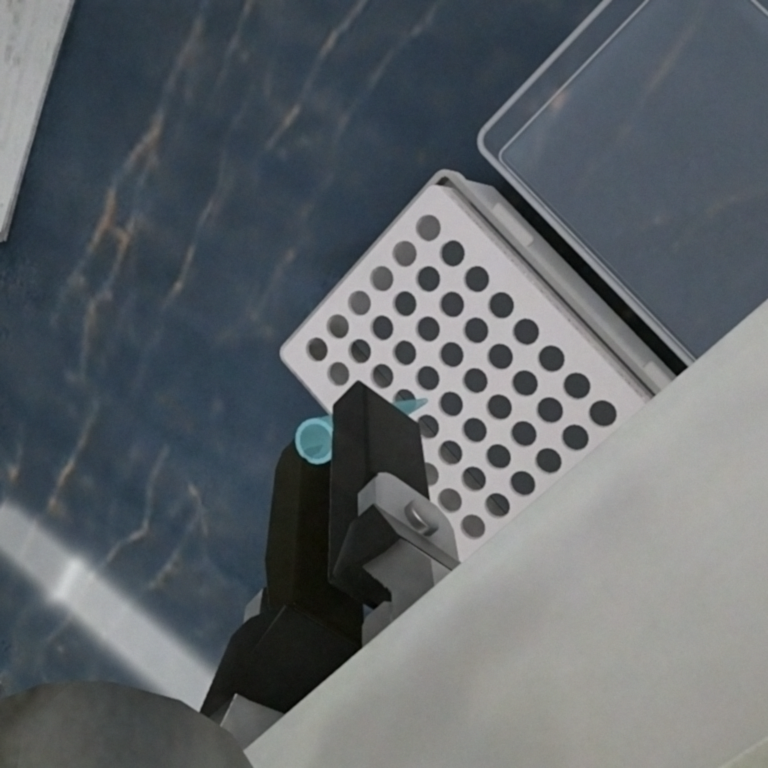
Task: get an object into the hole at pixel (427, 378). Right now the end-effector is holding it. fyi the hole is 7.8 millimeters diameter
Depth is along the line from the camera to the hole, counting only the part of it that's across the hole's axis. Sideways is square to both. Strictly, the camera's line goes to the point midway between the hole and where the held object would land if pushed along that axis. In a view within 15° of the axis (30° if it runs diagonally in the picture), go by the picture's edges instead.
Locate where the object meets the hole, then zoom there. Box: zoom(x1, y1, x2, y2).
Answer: zoom(380, 310, 520, 450)
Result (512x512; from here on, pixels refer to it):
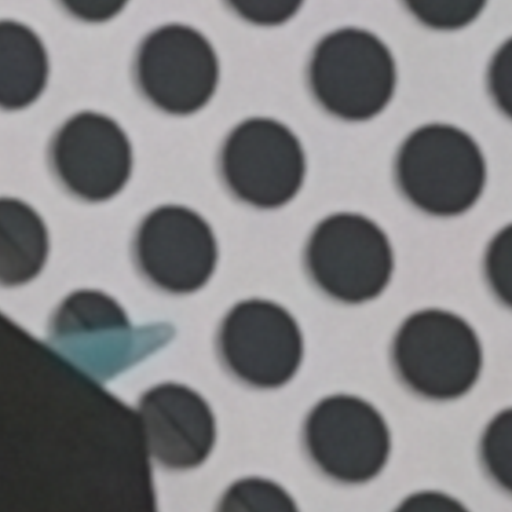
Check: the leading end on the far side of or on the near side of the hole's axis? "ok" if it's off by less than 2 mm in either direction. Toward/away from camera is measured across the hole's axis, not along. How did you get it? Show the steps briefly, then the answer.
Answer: Leading end at (167, 332), hole at (172, 250)
Gap along the axis ≈ 19.7 mm
Pushed straight in, it lands at (249, 293)
Its miss has a component of 53.9 px to the near side
Scale that way ≈ 11.37 px/mm
Offset = 53.9 / 11.37 = 4.7 mm
Answer: Near side
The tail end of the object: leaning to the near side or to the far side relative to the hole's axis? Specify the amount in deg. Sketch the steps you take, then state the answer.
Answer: Leading end at (167, 332)
10 mm back along its center line: (122, 348)
If it were straight, that would be at (120, 353)
The difference has a component of 3.9 px to the near side
At about 12.53 px/mm, that's 3.9 / 12.53 = 0.3 mm
Its tail end leans asin(0.3 / 10) = 2° that way, so its leading end points to the far side
Answer: 2° to the near side
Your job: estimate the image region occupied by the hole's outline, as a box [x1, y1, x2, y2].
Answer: [129, 204, 217, 296]
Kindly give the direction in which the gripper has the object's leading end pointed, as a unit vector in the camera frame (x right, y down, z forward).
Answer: [0.37, -0.10, 0.92]
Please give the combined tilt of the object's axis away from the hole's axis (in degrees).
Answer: 3
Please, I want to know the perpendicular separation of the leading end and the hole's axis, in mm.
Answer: 7.5
